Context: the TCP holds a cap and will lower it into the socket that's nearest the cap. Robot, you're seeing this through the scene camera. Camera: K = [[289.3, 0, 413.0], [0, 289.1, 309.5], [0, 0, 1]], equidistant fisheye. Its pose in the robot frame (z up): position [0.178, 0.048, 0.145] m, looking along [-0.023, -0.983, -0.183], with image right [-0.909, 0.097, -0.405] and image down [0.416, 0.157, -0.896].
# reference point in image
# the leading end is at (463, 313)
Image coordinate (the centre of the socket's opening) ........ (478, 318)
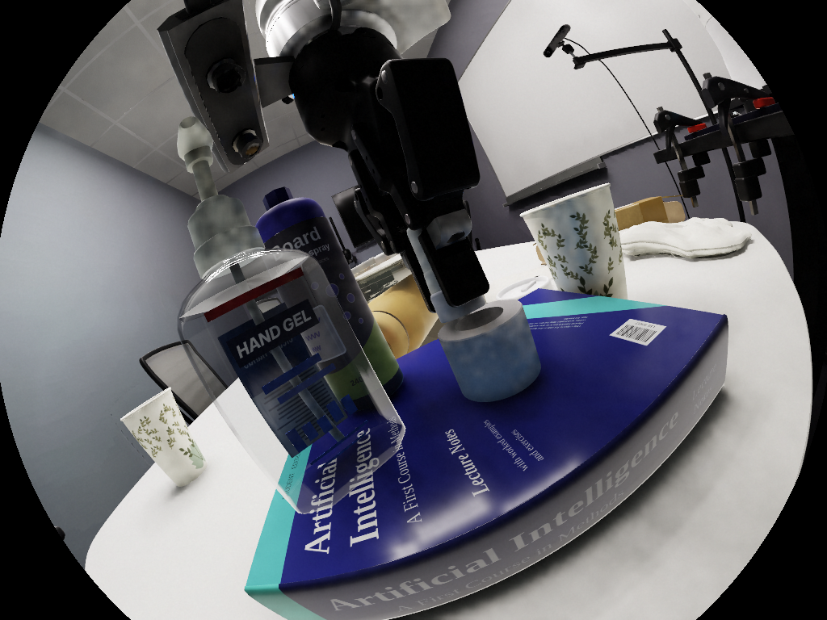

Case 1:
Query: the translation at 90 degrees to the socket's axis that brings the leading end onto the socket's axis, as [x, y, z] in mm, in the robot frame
[-5.4, 4.7, 0.0]

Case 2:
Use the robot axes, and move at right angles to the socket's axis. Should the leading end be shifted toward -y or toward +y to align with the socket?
+y

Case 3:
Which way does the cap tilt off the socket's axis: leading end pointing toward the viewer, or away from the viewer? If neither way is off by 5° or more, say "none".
toward

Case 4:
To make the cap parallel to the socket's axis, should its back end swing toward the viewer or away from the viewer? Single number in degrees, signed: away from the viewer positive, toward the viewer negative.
-10

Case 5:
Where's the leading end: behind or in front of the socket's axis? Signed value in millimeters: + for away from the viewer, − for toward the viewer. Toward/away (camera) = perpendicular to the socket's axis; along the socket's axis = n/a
3.6

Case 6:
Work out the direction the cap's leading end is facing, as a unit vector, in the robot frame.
[0.01, 0.17, -0.98]

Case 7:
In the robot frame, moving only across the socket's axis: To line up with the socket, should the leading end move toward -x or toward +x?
-x

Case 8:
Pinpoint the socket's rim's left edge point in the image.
(454, 327)

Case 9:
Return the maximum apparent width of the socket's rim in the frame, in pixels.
52

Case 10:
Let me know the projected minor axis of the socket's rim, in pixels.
15

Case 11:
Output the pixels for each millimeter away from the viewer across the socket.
0.6

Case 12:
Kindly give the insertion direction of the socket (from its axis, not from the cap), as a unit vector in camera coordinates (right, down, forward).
[0.41, 0.90, 0.18]

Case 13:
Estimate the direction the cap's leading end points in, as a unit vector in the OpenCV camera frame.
[0.41, 0.91, 0.01]

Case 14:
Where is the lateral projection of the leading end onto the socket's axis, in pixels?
(475, 310)

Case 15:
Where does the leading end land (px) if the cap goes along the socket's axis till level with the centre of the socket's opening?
(466, 320)
